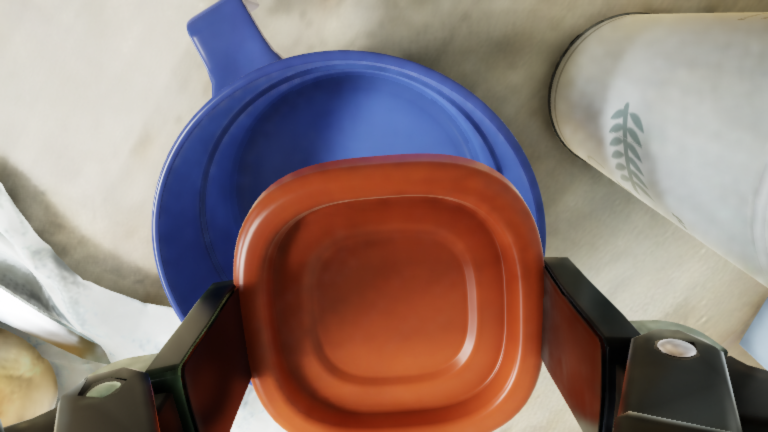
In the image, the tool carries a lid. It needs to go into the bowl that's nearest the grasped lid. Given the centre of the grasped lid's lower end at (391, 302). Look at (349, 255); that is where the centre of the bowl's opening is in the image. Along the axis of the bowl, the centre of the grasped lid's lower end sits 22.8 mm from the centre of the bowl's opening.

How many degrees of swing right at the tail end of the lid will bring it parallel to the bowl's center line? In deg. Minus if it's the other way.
0.6
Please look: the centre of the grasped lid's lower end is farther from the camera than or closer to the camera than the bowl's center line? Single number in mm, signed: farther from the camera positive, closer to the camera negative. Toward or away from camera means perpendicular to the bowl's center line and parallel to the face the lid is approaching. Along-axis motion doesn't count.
0.0
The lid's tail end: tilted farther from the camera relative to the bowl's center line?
No
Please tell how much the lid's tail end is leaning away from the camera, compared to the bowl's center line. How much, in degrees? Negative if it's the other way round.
-6.7
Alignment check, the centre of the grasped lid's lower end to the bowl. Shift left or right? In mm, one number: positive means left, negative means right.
11.1
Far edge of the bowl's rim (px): (341, 406)
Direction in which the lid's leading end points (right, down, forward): [0.01, -0.25, 0.97]
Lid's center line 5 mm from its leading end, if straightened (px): (391, 313)
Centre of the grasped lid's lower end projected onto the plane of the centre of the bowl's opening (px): (390, 258)
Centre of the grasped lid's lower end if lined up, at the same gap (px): (342, 298)
